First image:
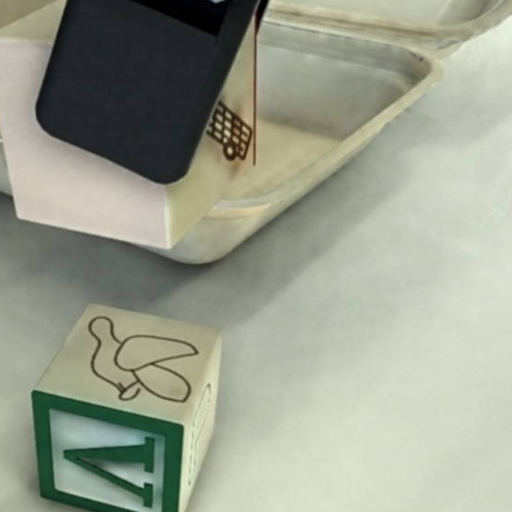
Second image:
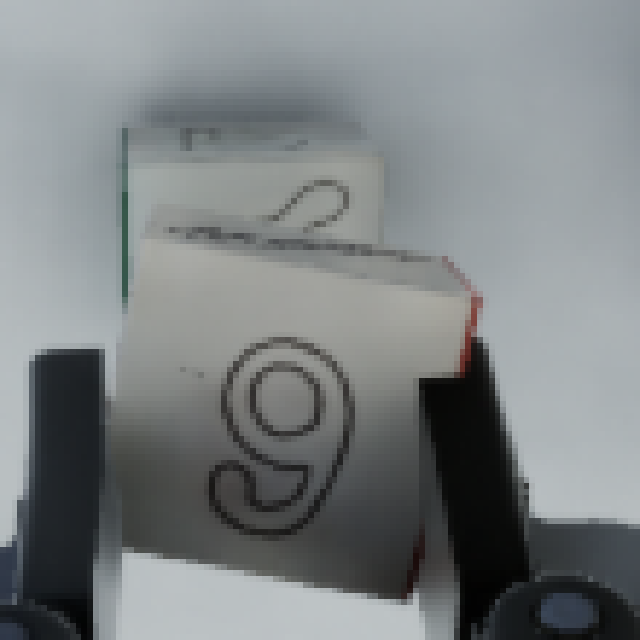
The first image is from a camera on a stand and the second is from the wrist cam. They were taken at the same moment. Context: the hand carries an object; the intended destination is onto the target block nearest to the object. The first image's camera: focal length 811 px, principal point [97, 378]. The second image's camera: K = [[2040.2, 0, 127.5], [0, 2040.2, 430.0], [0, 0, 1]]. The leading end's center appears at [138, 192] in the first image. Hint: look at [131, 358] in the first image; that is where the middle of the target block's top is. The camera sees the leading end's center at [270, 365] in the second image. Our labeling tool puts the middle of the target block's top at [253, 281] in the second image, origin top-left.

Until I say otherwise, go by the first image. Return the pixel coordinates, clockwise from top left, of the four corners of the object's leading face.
[15, 220], [113, 146], [256, 166], [170, 252]
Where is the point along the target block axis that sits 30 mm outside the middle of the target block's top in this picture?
[133, 221]
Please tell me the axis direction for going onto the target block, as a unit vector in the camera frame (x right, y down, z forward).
[0.02, 0.77, 0.64]
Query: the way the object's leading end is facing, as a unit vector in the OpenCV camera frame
[0.12, 0.78, 0.62]
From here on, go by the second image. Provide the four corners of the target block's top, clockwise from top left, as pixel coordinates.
[118, 160], [386, 154], [383, 399], [124, 404]
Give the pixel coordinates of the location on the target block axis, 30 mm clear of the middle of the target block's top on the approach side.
[265, 345]
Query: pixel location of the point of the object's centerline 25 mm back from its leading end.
[280, 411]
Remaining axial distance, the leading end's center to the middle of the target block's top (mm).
35.3 mm
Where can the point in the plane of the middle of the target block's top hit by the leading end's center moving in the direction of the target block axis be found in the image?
[255, 287]
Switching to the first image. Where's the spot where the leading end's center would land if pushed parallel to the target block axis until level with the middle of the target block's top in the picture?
[135, 358]
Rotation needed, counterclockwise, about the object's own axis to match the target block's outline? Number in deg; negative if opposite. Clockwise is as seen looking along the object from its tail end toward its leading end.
12
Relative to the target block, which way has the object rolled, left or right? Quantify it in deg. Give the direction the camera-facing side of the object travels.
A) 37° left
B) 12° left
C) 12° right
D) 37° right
B
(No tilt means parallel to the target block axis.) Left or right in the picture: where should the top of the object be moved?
Right
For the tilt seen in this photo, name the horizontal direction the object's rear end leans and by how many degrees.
Left, 6°
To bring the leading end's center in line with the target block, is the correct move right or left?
Left
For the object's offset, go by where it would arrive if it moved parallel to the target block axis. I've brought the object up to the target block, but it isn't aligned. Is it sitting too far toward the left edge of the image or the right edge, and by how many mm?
The right edge, 0.8 mm
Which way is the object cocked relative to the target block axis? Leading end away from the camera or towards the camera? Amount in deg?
Towards, 1°
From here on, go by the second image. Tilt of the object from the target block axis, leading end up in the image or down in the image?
Down
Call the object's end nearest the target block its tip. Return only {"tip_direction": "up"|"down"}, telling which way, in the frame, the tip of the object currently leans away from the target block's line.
{"tip_direction": "down"}
